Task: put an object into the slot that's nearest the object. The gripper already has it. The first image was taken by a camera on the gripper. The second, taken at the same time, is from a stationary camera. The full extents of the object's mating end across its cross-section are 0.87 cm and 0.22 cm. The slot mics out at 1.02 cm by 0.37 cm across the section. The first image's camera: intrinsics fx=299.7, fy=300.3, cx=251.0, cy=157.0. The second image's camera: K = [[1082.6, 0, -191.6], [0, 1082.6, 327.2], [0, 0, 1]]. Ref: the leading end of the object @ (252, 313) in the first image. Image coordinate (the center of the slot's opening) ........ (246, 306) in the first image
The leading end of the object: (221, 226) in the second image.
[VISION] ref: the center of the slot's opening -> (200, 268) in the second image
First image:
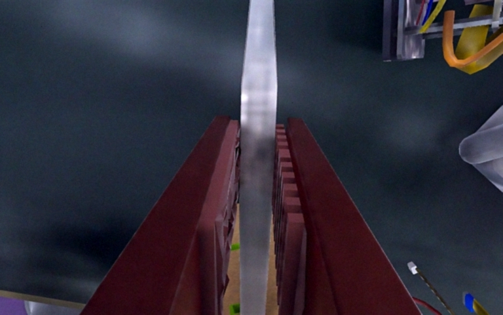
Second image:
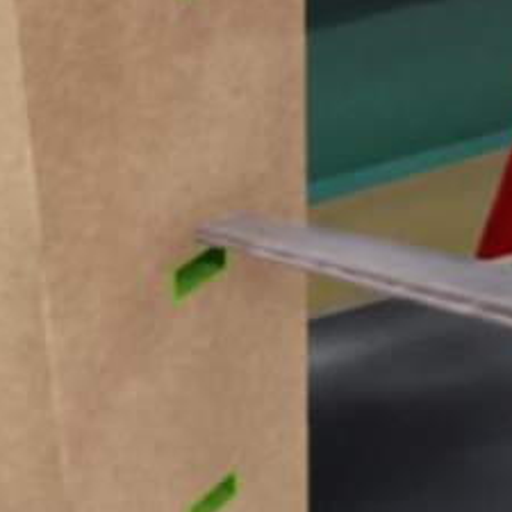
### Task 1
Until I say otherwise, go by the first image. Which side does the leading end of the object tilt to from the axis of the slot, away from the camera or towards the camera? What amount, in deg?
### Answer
2 deg away
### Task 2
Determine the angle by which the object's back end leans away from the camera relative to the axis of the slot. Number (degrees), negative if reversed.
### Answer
-2
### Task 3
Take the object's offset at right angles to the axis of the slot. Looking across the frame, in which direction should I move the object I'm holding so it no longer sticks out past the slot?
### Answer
To the left.
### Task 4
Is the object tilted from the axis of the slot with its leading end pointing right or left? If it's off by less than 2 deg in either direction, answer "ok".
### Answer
Left
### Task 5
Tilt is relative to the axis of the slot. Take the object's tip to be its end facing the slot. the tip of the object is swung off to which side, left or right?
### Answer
left
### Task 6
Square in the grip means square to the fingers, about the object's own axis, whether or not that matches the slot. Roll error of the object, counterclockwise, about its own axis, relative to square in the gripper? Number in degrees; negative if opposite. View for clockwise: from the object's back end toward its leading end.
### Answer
-1
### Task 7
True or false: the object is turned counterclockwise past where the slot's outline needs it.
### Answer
False
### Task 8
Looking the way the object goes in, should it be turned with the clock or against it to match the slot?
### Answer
Against it
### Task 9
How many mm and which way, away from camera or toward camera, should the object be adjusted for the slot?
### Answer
7 mm away from the camera.
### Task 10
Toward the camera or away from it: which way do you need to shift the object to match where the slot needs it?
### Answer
Away
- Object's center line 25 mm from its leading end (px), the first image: (254, 255)
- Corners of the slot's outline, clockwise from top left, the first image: (232, 305), (259, 299), (260, 308), (232, 313)
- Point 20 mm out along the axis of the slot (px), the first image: (236, 264)
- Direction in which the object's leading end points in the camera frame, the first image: [-0.03, 0.91, 0.41]
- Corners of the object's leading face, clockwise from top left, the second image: (193, 224), (248, 210), (247, 228), (193, 242)
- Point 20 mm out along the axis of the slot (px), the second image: (372, 302)
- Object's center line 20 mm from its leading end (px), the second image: (385, 266)
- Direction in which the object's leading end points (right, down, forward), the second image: [-0.47, -0.27, 0.84]
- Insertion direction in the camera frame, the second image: [-0.62, -0.22, 0.75]
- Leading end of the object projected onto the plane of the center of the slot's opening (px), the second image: (186, 220)
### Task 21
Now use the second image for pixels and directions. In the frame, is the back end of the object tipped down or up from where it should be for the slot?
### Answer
down
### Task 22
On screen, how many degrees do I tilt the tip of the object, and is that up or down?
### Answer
4°, down
